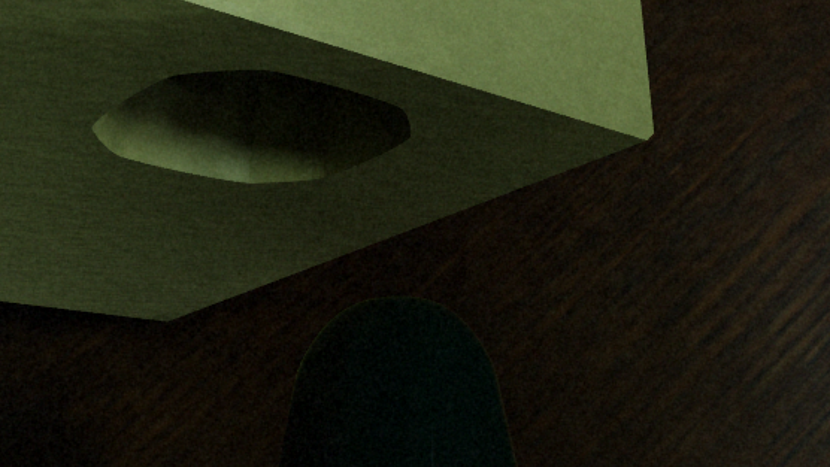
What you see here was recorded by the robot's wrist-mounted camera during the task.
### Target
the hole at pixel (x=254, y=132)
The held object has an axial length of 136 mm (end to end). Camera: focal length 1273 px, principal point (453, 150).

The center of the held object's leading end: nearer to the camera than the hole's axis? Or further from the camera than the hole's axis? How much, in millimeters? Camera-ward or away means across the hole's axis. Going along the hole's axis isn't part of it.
11.1 mm further

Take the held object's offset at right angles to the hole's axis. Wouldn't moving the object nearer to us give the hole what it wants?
Yes

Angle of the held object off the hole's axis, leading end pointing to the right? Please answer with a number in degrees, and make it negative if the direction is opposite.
0.4

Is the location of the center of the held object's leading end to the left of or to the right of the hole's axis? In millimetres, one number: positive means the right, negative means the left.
10.4

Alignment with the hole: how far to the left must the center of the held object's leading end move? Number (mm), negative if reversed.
10.4

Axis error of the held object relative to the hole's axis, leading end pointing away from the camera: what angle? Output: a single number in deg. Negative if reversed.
-0.4
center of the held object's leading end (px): (395, 300)
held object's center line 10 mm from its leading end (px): (397, 430)
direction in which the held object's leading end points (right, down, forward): [-0.03, -0.94, 0.33]
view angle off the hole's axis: 69.2°
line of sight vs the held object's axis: 77.1°

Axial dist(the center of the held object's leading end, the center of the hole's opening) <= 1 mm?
no
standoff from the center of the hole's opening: 9.9 mm
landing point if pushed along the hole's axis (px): (392, 180)
